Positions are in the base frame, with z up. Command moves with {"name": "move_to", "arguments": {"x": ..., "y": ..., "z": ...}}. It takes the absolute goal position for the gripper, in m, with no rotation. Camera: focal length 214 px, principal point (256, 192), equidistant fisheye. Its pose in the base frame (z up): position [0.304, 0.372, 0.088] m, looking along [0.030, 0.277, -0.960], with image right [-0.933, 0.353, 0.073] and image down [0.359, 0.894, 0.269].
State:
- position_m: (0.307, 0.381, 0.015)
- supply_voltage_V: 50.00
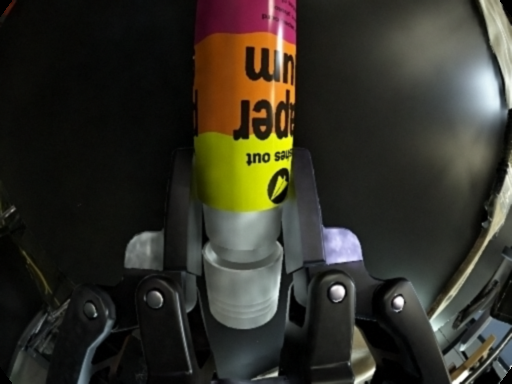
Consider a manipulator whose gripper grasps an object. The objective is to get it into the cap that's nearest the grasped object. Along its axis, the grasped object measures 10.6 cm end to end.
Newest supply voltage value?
50.00 V

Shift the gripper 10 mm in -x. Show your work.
Now at (0.307, 0.381, 0.015)
Move by (-0.010, 0.000, 0.000)
x: 0.307 - 0.010 = 0.297
y: 0.381 + 0.000 = 0.381
z: 0.015 + 0.000 = 0.015
=> {"name": "move_to", "arguments": {"x": 0.297, "y": 0.381, "z": 0.015}}

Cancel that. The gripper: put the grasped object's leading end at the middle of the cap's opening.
{"name": "move_to", "arguments": {"x": 0.308, "y": 0.383, "z": 0.015}}
